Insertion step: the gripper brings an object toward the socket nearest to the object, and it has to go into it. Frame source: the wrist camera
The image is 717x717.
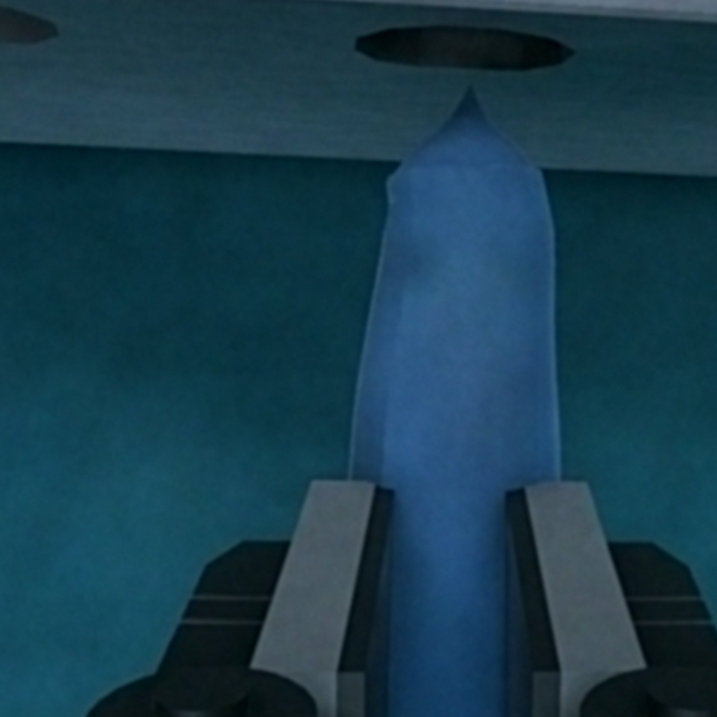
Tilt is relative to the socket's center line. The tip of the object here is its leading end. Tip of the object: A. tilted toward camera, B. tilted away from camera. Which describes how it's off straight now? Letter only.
B
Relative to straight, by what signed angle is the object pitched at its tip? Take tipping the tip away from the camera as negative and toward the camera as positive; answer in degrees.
-3°
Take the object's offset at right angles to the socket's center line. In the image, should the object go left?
Yes
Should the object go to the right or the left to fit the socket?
It should go to the left.
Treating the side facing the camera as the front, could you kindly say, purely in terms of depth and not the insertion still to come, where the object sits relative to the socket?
Behind it
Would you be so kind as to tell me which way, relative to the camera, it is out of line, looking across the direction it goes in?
Away from the camera
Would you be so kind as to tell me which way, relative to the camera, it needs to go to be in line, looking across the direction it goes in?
Toward the camera
